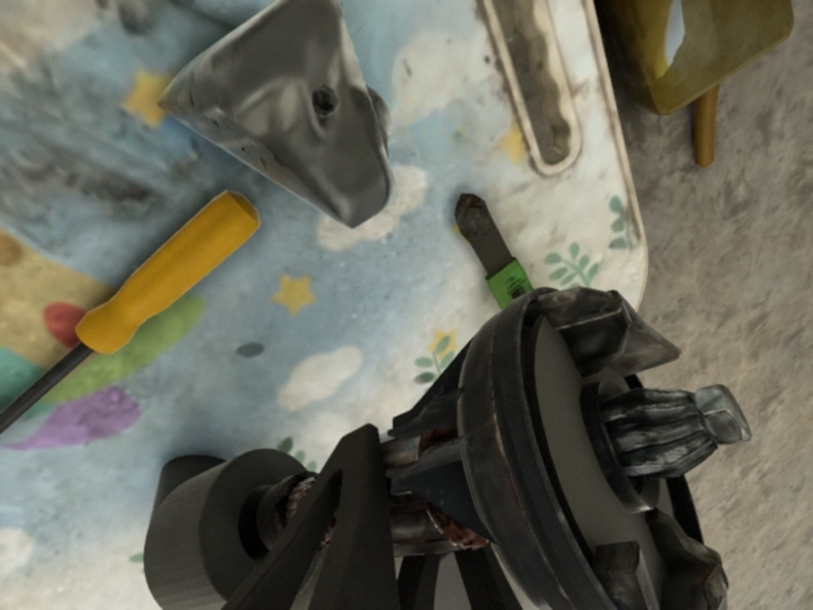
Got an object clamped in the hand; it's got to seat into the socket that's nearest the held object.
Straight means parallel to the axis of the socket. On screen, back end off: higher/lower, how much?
Lower, 3°
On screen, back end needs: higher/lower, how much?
Higher, 3°
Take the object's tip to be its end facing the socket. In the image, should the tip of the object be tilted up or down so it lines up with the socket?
down
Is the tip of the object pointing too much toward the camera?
No
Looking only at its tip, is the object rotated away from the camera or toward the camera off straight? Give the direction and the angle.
Away from the camera, 9°
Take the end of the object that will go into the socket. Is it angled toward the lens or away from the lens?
Away from the lens
